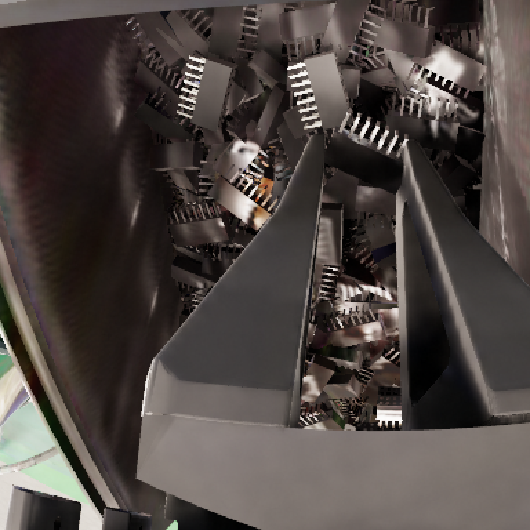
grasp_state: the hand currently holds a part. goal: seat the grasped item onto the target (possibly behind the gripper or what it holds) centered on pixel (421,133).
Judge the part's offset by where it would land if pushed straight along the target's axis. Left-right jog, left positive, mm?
-13.2 mm
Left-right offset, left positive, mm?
13.2 mm
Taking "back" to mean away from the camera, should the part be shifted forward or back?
back
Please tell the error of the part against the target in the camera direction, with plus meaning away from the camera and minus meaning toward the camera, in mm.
-1.9 mm
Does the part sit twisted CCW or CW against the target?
It sits twisted 19° CW.
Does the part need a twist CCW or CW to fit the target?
It needs a 19° twist CCW.
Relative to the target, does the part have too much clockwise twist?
Yes.
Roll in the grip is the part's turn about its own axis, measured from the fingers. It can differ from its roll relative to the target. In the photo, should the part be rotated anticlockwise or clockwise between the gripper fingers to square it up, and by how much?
It should be rotated 20° anticlockwise between the fingers.
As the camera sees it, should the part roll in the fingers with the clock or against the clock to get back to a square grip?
against the clock
